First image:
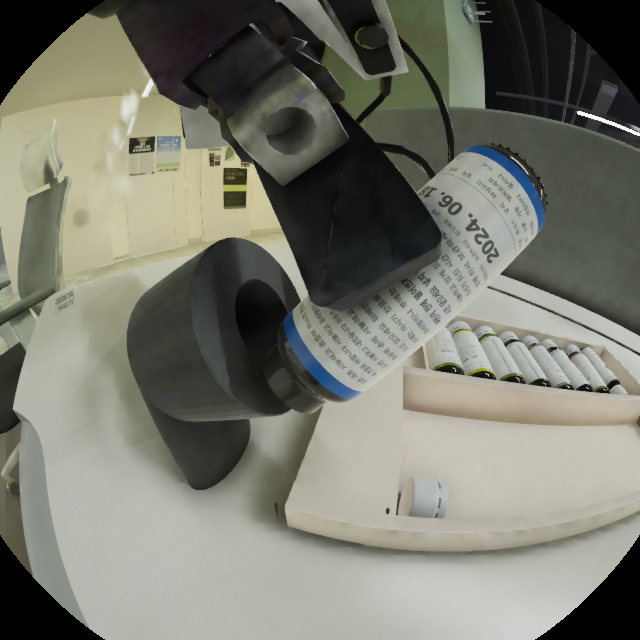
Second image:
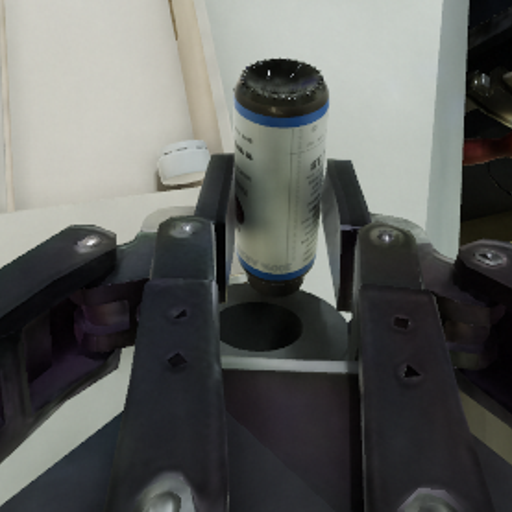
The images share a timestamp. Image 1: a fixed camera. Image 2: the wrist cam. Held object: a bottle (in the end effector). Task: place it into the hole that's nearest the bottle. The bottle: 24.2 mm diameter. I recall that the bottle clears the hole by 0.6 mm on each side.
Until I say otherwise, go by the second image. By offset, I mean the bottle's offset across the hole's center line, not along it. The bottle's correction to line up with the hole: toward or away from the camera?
Toward
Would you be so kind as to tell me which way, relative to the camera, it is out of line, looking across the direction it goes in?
Away from the camera
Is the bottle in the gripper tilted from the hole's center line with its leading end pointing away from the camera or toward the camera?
away
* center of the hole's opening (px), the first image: (266, 321)
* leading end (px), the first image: (292, 381)
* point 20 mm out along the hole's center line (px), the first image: (331, 300)
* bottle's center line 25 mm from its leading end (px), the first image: (371, 313)
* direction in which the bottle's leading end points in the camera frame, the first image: [-0.70, 0.65, 0.29]
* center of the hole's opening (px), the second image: (257, 324)
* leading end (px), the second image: (275, 272)
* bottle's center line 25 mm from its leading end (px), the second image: (277, 212)
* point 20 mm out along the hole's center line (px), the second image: (258, 255)
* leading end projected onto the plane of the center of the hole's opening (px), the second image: (274, 295)
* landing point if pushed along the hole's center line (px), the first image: (268, 385)
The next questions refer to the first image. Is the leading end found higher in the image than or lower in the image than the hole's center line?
lower
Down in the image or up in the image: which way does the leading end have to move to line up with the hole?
up
